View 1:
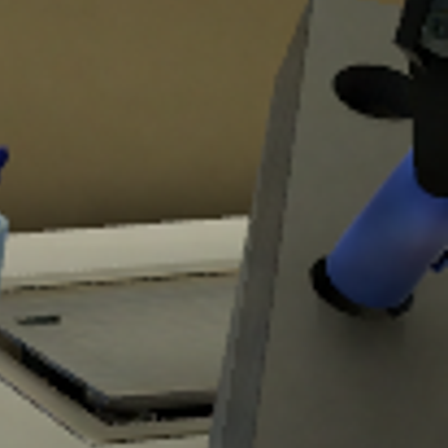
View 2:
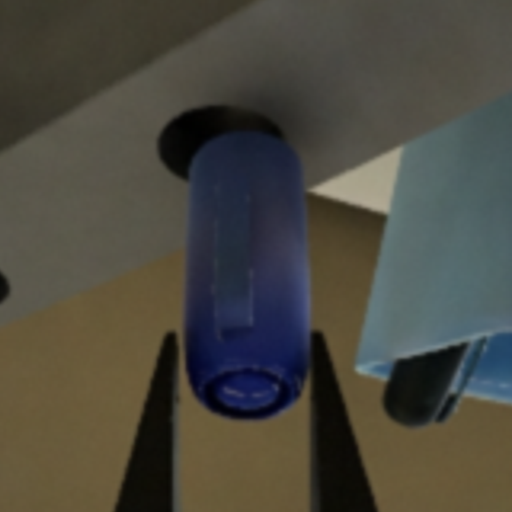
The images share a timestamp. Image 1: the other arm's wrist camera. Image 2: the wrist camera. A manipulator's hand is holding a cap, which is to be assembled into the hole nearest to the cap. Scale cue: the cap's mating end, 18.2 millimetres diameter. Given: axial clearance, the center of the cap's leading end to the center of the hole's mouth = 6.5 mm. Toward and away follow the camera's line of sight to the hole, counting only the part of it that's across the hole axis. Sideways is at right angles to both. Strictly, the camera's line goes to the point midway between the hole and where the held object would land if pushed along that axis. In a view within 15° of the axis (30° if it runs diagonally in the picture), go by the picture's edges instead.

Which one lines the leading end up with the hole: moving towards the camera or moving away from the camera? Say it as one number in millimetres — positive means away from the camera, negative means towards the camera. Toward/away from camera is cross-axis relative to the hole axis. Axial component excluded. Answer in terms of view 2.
+2.2
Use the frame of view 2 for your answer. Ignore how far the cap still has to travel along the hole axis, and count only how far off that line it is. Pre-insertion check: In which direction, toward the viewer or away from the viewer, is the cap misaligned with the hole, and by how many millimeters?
Toward the viewer, 2.2 mm
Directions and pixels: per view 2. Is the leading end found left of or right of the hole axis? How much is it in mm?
4.0 mm right
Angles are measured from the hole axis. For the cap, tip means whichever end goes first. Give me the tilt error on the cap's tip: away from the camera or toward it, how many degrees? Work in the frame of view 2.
Away from the camera, 10°
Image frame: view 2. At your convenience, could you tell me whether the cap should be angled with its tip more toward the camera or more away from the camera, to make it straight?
Toward
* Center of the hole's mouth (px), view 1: (361, 285)
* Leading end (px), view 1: (367, 276)
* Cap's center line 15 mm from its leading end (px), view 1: (401, 233)
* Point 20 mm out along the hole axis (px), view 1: (395, 217)
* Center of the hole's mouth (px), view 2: (222, 149)
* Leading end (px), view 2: (246, 171)
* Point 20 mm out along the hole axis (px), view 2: (219, 248)
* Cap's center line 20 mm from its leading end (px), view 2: (246, 262)
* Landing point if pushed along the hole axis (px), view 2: (247, 141)
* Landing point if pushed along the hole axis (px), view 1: (356, 297)
